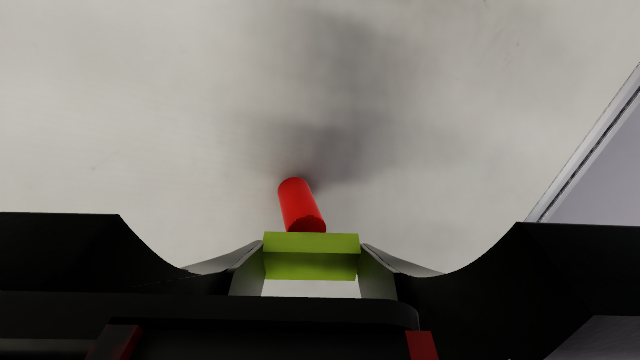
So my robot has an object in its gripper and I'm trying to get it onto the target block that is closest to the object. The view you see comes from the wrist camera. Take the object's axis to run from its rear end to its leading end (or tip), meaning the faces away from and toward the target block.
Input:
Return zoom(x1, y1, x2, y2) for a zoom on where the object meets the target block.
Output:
zoom(260, 140, 420, 300)
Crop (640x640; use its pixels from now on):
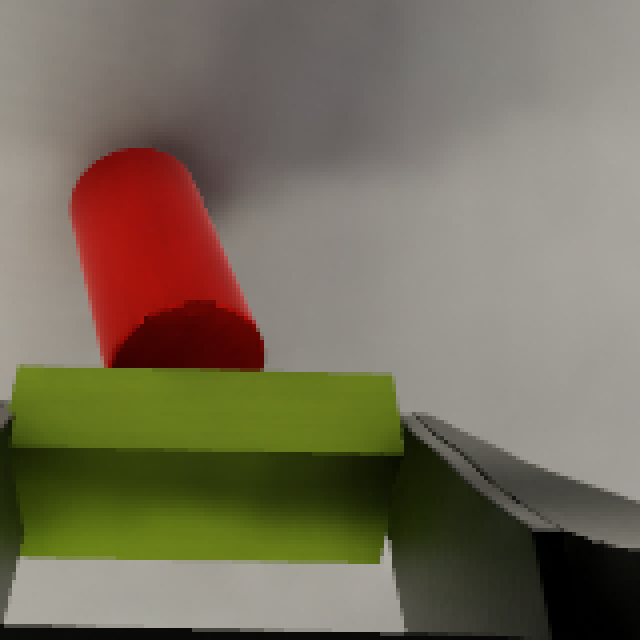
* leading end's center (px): (204, 427)
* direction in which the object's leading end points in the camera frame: [-0.01, -0.63, 0.78]
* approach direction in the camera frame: [-0.25, -0.46, 0.85]
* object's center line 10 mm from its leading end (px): (202, 489)
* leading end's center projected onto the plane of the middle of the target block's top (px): (185, 369)
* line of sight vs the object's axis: 52.9°
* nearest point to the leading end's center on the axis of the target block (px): (206, 427)
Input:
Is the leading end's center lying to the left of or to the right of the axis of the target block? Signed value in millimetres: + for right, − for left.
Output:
-0.3
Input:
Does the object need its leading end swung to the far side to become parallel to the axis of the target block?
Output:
yes
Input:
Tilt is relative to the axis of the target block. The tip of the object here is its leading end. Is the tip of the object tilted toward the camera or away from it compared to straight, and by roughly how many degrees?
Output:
Toward the camera, 7.5°
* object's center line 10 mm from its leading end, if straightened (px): (220, 478)
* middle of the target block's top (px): (187, 369)
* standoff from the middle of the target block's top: 13.1 mm
